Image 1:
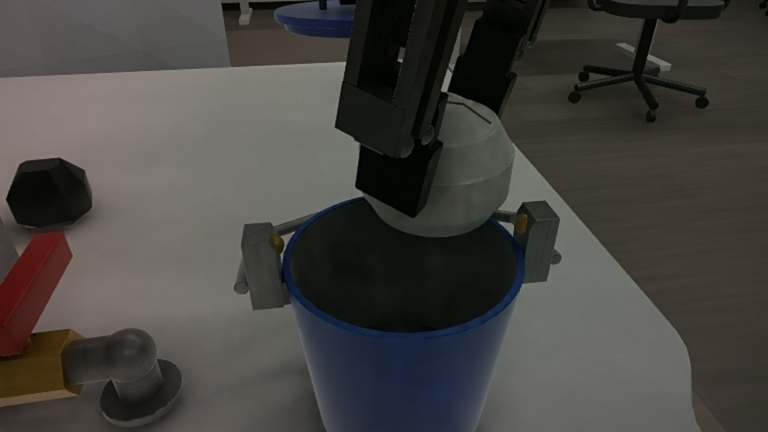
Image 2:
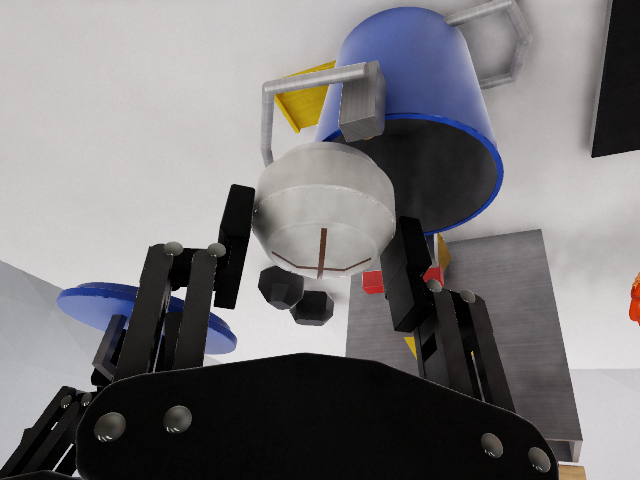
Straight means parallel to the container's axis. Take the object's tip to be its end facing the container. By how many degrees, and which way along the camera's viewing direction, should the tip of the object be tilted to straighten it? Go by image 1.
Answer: 3° toward the camera

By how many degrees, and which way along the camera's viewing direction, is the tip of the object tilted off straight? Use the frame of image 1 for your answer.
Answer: 3° away from the camera

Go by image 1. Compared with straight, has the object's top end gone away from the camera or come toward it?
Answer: Toward

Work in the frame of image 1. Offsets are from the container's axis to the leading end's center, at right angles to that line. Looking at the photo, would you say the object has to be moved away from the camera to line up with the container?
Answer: No

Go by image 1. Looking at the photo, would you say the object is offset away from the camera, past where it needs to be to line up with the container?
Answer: Yes

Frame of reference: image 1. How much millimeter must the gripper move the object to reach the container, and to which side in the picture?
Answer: 8.1 mm to the left

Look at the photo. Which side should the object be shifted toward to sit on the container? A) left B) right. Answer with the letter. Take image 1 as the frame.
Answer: A

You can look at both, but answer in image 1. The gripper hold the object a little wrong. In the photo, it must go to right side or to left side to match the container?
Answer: Left side
